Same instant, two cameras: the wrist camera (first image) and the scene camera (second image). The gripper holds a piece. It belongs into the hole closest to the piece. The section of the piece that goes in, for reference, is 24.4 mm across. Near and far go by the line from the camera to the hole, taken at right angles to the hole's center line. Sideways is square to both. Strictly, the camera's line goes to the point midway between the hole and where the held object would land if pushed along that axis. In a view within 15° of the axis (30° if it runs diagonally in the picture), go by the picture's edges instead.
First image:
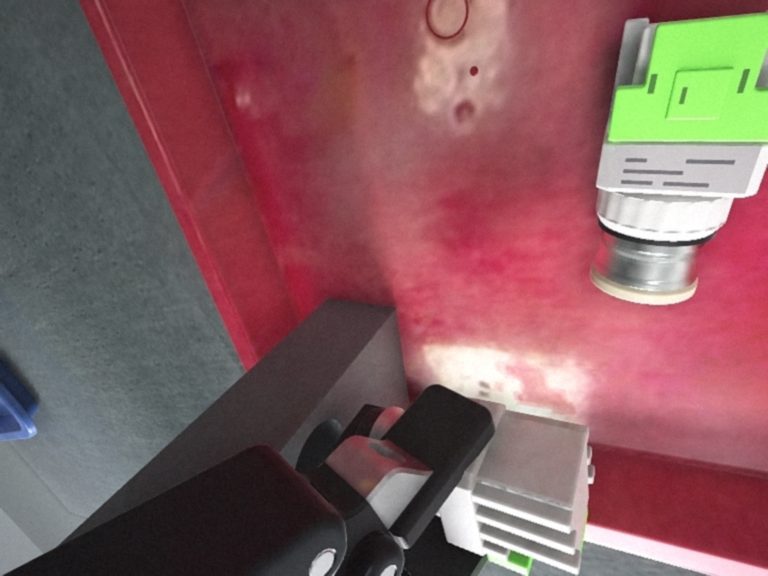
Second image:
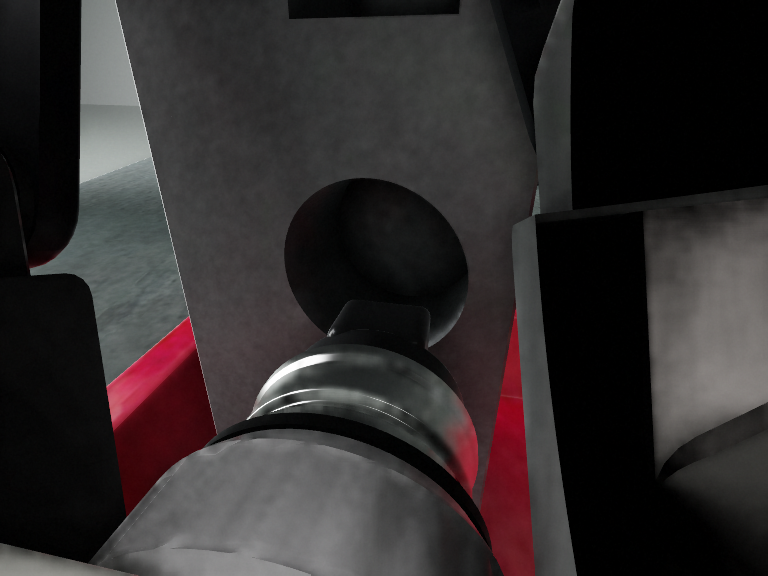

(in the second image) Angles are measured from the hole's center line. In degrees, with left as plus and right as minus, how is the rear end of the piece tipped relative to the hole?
-4°
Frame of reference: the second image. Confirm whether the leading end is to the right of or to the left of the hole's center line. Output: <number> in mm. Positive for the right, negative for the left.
9
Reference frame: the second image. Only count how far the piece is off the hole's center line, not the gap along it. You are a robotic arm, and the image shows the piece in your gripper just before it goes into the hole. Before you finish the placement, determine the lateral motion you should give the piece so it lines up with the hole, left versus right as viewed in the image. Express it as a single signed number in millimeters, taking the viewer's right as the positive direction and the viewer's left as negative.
-9 mm
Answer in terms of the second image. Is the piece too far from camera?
Yes
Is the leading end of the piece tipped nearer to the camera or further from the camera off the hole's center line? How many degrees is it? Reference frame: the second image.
6° further
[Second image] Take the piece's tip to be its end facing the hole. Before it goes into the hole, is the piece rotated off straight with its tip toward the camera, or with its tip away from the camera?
It's rotated with its tip away from the camera.
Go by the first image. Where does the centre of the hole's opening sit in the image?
[320, 462]
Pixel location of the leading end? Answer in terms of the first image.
[352, 434]
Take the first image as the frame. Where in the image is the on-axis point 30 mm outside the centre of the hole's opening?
[402, 491]
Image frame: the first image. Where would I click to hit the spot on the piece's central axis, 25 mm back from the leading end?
[417, 453]
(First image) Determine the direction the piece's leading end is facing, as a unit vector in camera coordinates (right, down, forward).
[-0.84, -0.04, 0.54]
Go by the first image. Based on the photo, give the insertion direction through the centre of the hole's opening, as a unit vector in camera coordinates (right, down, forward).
[-0.89, -0.11, 0.45]
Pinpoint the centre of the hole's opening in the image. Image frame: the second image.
[370, 275]
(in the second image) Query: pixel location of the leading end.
[386, 368]
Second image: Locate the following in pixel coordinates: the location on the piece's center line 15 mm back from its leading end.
[360, 447]
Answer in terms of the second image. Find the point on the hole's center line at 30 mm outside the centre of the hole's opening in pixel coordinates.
[256, 419]
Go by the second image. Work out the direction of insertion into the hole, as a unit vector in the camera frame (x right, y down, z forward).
[0.29, -0.43, 0.85]
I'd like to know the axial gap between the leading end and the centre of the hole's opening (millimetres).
7
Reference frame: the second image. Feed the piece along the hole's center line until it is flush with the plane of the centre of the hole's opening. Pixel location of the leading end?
[400, 340]
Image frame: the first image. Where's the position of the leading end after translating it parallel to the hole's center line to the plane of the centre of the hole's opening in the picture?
[334, 429]
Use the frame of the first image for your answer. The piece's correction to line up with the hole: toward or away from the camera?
Toward
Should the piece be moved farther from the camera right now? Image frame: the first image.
No
